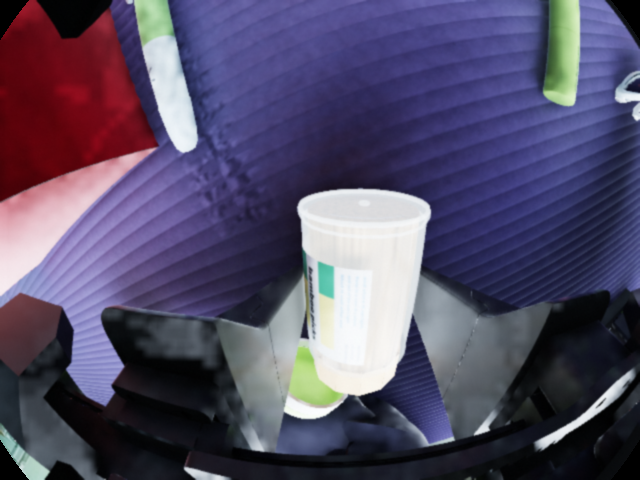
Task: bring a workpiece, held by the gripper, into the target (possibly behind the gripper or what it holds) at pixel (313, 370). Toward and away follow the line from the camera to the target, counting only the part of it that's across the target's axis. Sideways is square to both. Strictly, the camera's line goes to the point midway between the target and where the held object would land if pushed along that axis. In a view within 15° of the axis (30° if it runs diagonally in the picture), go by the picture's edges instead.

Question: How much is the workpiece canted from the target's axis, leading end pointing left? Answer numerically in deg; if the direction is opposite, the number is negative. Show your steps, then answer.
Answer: Leading end at (355, 362)
50 mm back along its center line: (361, 272)
If it were straight, that would be at (418, 286)
The difference has a component of 53.6 px left
At about 2.62 px/mm, that's 53.6 / 2.62 = 20.5 mm
Its back end leans asin(20.5 / 50) = 24° that way, so its leading end points right
=> -24
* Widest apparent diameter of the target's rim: 77 px
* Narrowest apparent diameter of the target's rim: 57 px
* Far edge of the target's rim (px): (331, 352)
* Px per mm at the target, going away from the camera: 1.4
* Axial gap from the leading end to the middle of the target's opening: 20.5 mm
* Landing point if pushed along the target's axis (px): (336, 383)
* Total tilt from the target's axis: 27°
